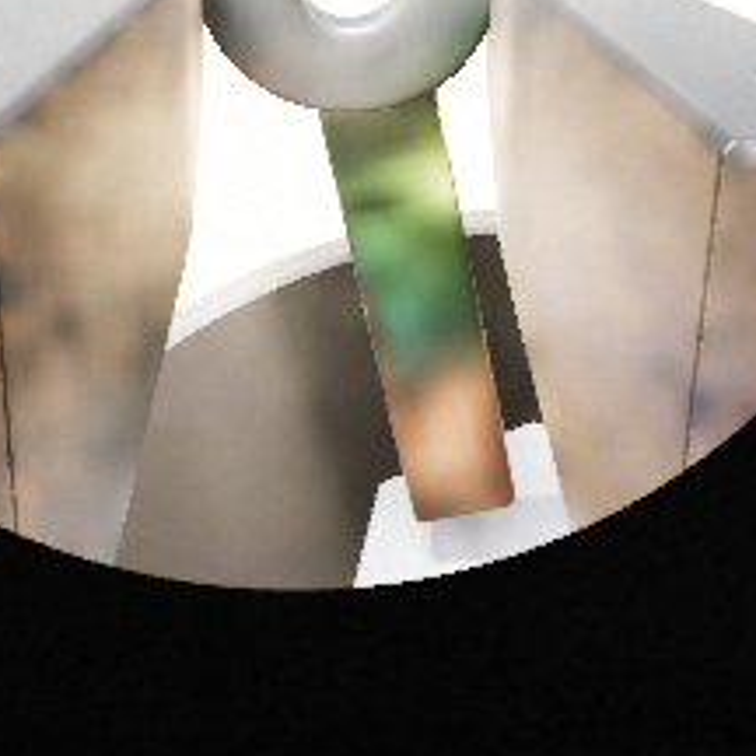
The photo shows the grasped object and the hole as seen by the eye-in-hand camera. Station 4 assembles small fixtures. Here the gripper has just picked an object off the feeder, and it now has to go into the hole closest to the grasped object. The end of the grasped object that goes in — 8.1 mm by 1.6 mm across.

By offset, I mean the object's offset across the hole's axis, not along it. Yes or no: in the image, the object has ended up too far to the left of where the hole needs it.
Yes
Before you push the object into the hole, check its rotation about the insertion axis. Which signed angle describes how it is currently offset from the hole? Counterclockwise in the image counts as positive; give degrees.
+10°
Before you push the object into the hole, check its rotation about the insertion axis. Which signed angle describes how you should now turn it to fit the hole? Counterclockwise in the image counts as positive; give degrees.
-10°
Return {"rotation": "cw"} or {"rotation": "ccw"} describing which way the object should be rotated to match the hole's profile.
{"rotation": "cw"}
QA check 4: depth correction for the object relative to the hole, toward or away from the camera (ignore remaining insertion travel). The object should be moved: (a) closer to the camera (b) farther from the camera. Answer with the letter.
a
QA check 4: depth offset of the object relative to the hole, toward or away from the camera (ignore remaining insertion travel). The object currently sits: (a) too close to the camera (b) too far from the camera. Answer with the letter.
b
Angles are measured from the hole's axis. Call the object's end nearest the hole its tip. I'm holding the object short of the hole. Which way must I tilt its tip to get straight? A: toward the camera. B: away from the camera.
A
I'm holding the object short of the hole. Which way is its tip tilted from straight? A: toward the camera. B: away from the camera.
B
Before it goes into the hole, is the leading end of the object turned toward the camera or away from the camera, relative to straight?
away
